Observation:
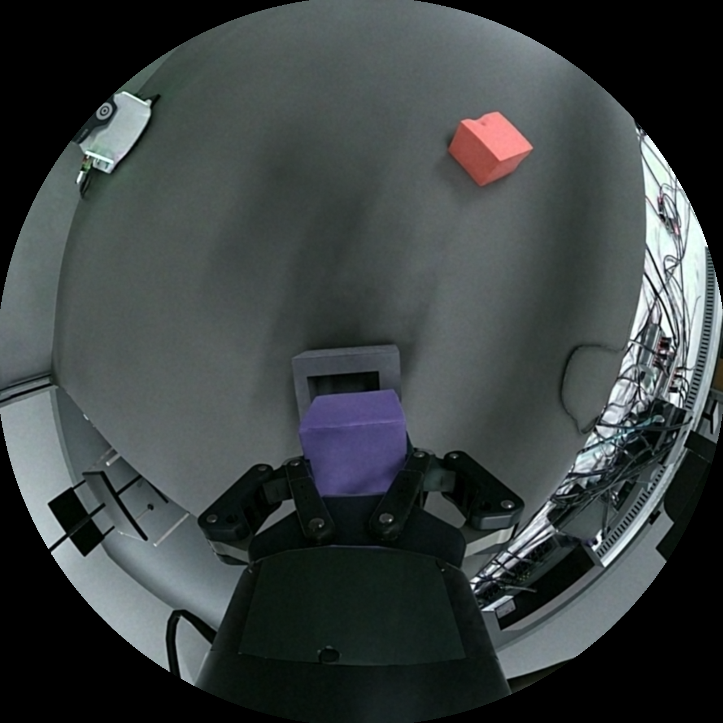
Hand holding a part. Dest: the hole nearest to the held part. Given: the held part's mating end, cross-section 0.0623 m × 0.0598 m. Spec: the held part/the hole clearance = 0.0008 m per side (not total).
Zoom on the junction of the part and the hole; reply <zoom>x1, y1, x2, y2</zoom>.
<zoom>280, 320, 450, 490</zoom>
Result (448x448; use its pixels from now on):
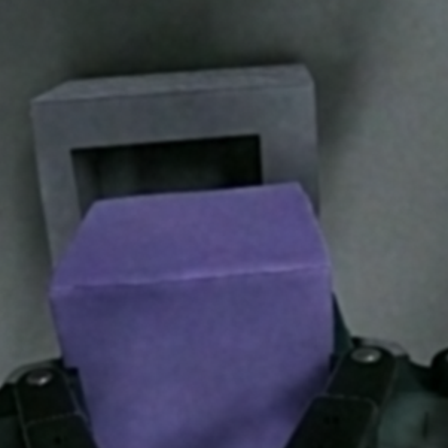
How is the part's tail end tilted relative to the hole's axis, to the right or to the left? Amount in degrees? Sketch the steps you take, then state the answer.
Leading end at [203, 278]
50 mm back along its center line: [203, 367]
If it were straight, that would be at [186, 365]
The difference has a component of 17.4 px to the right
At about 4.13 px/mm, that's 17.4 / 4.13 = 4.2 mm
Its tail end leans asin(4.2 / 50) = 5° that way, so its leading end points to the left
Answer: right, 5°
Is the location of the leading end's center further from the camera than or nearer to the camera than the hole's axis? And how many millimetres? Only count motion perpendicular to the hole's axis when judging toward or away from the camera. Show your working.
Leading end at [203, 278], hole at [172, 228]
Gap along the axis ≈ 22.4 mm
Pushed straight in, it lands at [208, 250]
Its miss has a component of 11.2 px further from the camera
Scale that way ≈ 2.7 px/mm
Offset = 11.2 / 2.7 = 4.1 mm
Answer: further, 4.1 mm
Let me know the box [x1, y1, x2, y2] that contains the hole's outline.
[69, 134, 269, 308]
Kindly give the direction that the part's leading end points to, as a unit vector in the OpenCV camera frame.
[-0.02, -0.20, 0.98]
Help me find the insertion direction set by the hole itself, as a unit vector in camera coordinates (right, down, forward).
[0.07, -0.19, 0.98]
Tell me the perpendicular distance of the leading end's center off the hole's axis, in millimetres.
14.3 mm
